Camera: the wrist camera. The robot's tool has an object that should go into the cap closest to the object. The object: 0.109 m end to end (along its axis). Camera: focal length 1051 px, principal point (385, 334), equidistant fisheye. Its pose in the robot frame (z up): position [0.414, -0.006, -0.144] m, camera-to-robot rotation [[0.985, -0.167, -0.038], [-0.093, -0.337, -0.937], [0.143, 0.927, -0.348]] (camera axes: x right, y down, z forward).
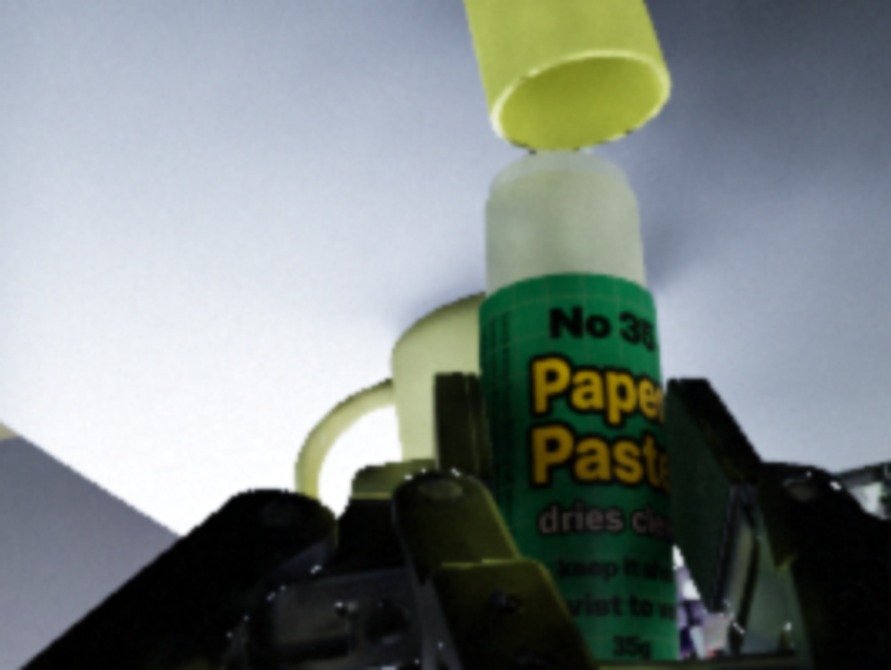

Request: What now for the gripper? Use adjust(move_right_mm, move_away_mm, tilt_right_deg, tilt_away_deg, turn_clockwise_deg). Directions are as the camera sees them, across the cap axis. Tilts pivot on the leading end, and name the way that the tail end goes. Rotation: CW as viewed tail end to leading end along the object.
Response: adjust(7.3, -17.5, 8, 5, 0)
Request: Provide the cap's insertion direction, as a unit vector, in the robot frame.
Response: [0.00, 0.00, -1.00]
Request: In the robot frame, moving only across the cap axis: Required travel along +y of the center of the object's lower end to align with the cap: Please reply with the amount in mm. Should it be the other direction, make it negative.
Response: 18.6
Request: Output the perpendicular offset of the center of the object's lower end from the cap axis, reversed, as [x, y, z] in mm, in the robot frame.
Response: [3.9, 18.6, 0.0]
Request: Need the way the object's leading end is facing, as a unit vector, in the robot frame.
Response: [0.15, -0.06, -0.99]
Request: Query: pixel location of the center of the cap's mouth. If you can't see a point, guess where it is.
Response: (582, 105)
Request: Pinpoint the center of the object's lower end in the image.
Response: (558, 186)
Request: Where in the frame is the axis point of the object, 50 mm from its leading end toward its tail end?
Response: (574, 458)
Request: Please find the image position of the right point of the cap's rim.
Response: (663, 85)
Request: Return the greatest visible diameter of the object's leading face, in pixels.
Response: 139 px
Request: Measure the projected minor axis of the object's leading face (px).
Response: 72 px
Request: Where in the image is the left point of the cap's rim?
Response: (500, 125)
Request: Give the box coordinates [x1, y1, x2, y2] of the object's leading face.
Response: [489, 147, 627, 220]
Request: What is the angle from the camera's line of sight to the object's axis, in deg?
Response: 58.8 degrees
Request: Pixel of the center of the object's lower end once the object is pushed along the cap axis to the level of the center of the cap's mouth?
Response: (553, 163)
